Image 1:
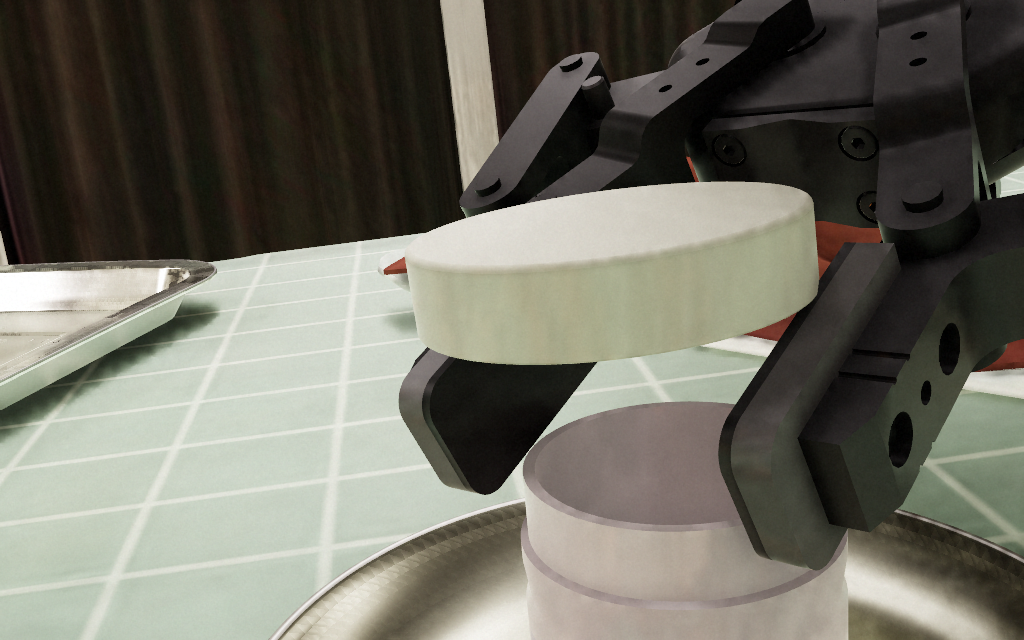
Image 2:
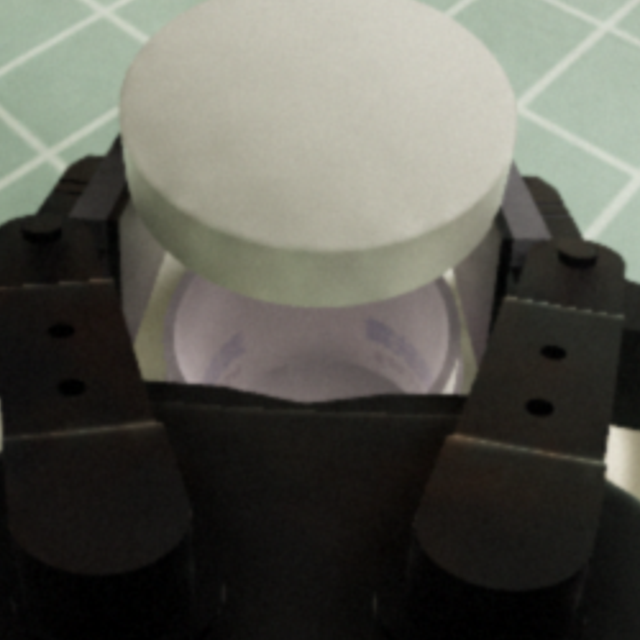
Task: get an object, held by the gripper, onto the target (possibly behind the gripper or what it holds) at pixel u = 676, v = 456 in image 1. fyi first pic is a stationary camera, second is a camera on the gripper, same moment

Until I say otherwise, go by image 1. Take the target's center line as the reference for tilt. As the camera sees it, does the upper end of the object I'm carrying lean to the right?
No
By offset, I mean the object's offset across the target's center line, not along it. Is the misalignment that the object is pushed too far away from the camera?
No
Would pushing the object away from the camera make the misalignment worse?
No
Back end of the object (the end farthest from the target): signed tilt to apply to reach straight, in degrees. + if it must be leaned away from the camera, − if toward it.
-2°
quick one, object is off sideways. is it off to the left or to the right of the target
to the left
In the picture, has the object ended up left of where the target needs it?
Yes
